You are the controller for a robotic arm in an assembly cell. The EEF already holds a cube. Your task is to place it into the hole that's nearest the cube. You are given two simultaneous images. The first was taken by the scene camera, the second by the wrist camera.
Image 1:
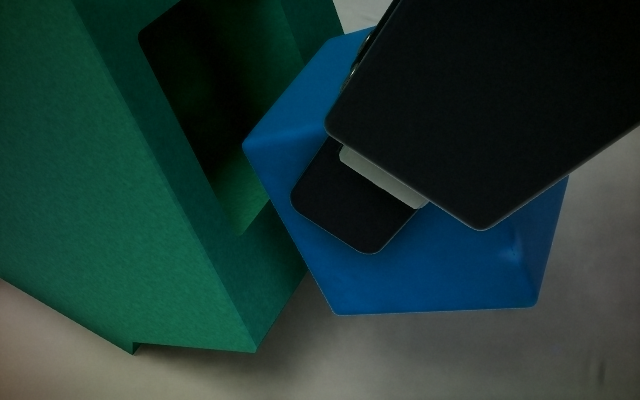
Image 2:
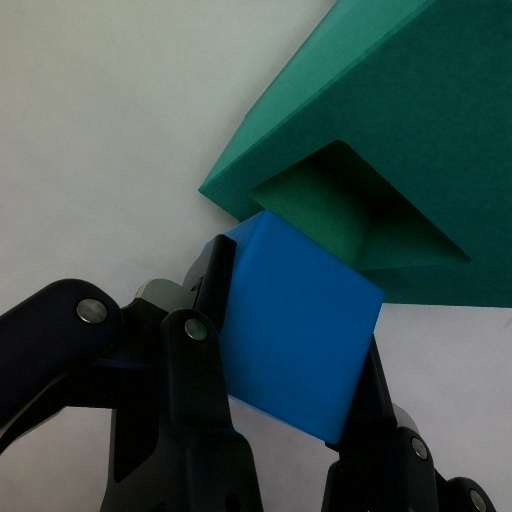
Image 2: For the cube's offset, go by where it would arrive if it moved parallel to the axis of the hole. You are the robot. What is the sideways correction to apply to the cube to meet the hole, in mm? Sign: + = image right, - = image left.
+10.7 mm
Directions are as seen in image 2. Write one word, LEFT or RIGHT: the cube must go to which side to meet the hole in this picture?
RIGHT
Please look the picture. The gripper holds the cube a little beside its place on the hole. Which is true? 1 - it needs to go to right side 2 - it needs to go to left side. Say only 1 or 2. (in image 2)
1
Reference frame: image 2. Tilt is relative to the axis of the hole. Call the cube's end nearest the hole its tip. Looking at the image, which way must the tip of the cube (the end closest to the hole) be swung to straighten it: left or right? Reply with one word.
right
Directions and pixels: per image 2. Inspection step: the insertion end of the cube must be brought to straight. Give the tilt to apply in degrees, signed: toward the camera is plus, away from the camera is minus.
3.4°
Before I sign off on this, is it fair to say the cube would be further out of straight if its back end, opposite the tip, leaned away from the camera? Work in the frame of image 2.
No
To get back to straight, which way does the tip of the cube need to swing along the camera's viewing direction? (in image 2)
Toward the camera
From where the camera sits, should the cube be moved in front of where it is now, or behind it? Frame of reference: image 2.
in front
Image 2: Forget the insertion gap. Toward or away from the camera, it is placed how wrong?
Too far away from the camera
